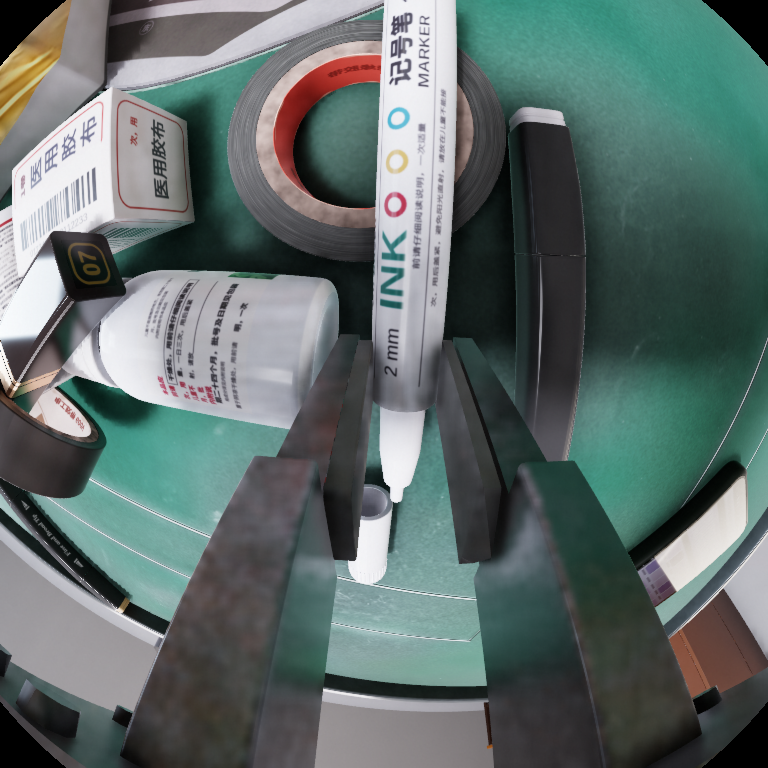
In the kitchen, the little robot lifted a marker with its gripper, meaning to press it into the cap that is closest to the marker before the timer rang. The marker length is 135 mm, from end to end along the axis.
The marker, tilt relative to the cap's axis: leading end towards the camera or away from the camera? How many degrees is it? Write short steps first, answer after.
If it were straight, the marker would be seen about 40° from end-on
It's seen about 46° from end-on
Its tail end leans 46 - 40 = 6° away from the camera, so its leading end points towards the camera
So: 6° towards
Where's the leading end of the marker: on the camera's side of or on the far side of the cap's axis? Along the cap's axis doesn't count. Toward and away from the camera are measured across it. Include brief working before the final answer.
Leading end at (396, 501), cap at (368, 501)
Gap along the axis ≈ 6.1 mm
Pushed straight in, it lands at (394, 514)
Its miss has a component of 11.5 px towards the camera
Scale that way ≈ 2.62 px/mm
Offset = 11.5 / 2.62 = 4.4 mm
So: Camera's side
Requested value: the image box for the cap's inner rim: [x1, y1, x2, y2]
[349, 487, 386, 516]
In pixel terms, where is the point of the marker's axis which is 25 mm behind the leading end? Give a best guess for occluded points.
(401, 424)
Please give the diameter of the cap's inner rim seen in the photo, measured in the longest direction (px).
38
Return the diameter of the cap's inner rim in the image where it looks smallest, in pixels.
28
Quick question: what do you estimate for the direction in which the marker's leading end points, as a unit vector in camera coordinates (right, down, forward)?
[-0.03, 0.91, 0.42]
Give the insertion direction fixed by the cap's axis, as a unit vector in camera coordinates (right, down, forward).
[-0.04, 0.86, 0.51]
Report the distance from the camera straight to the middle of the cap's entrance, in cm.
10.4 cm
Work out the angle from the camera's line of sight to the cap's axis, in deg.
40
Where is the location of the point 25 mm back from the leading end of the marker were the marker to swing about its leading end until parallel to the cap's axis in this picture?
(402, 430)
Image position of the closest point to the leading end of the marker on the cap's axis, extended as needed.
(368, 488)
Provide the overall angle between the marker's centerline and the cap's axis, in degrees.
6
